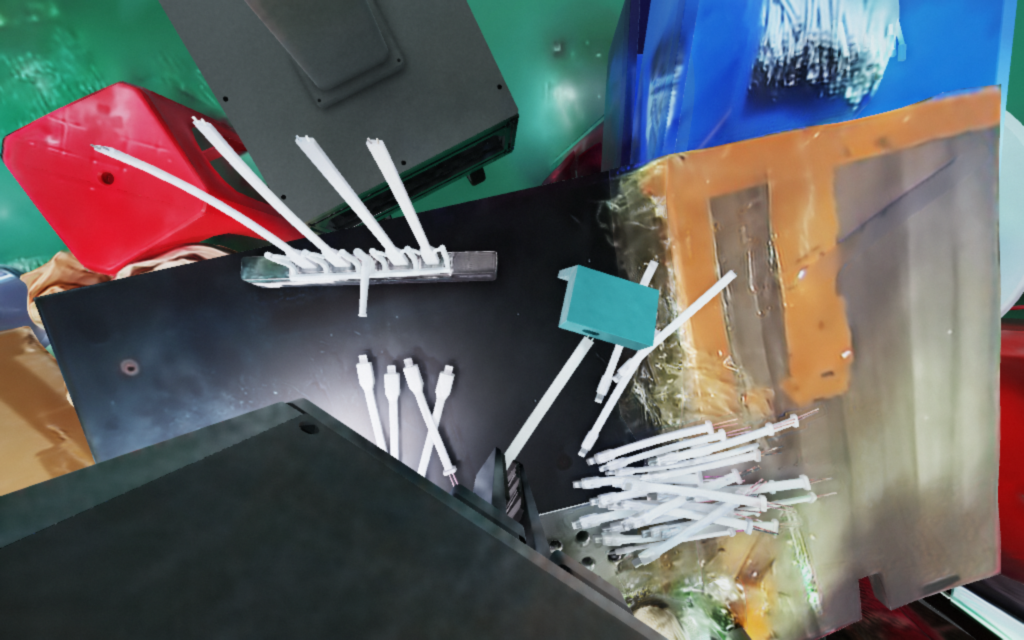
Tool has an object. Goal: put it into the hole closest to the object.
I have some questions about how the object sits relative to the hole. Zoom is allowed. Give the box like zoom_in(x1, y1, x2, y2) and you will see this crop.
zoom_in(540, 290, 640, 390)
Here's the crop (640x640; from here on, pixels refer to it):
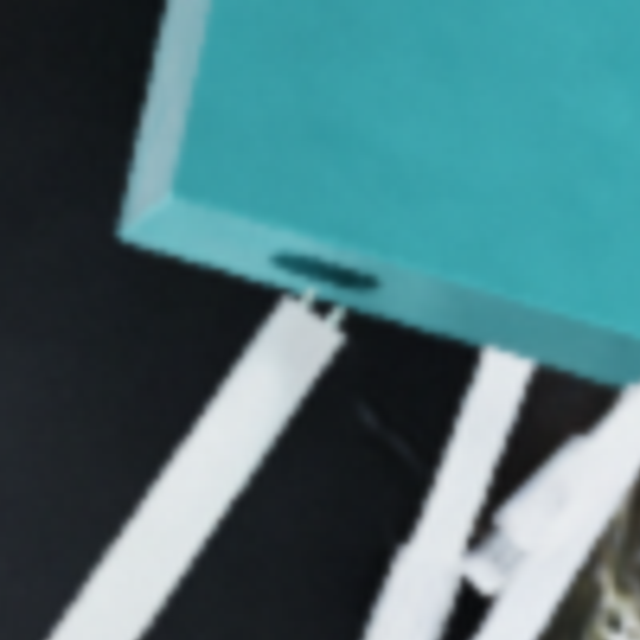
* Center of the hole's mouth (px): (325, 272)
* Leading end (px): (326, 298)
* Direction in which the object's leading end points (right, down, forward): [0.56, -0.83, 0.08]
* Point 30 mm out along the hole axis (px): (271, 576)
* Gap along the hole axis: 4.0 mm
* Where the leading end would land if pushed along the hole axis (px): (333, 258)
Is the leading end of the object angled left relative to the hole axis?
No
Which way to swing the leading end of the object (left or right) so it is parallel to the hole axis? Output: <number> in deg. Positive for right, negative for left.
-22.0
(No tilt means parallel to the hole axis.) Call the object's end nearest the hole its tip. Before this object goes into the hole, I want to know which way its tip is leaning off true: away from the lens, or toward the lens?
Toward the lens
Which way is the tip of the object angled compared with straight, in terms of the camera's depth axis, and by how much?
Toward the camera, 7.1°
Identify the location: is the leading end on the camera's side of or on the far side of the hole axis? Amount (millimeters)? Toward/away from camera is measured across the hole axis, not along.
4.6 mm to the camera's side
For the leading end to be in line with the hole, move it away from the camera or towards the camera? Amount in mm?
4.6 mm away
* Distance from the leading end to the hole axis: 4.6 mm
